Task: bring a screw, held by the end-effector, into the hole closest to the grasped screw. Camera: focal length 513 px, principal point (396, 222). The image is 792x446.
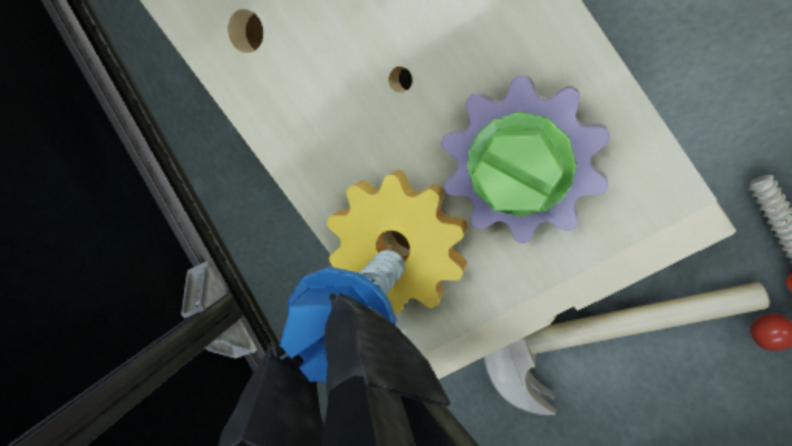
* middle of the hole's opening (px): (392, 247)
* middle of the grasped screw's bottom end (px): (392, 263)
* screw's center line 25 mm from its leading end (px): (367, 292)
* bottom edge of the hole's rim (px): (392, 264)
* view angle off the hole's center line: 28 degrees
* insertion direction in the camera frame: [0.31, -0.30, 0.90]
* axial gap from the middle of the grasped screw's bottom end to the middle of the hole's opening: 3 mm
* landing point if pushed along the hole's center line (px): (394, 260)
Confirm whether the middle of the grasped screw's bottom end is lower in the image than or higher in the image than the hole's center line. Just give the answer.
lower
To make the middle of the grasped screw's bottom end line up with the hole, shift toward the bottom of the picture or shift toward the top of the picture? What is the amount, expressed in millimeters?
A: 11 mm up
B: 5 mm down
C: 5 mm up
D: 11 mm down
C
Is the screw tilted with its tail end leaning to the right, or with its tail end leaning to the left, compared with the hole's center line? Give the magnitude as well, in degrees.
0 degrees
